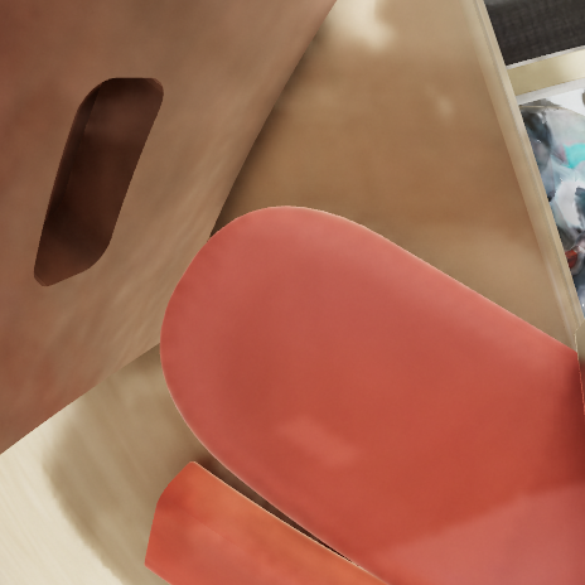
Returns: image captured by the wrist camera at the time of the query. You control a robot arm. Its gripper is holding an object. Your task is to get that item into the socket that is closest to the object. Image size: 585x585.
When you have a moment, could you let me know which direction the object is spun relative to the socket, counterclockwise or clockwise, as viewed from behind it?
Clockwise
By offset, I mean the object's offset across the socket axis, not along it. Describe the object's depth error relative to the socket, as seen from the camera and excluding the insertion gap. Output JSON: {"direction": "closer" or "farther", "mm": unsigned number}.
{"direction": "closer", "mm": 2}
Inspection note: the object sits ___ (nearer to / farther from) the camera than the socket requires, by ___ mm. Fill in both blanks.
Nearer to, 2 mm
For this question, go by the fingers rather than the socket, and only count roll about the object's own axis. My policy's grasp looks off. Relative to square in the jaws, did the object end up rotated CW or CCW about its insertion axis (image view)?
CW
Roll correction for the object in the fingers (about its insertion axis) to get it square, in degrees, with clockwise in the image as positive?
-25°
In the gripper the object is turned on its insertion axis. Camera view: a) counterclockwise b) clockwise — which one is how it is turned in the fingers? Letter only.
b
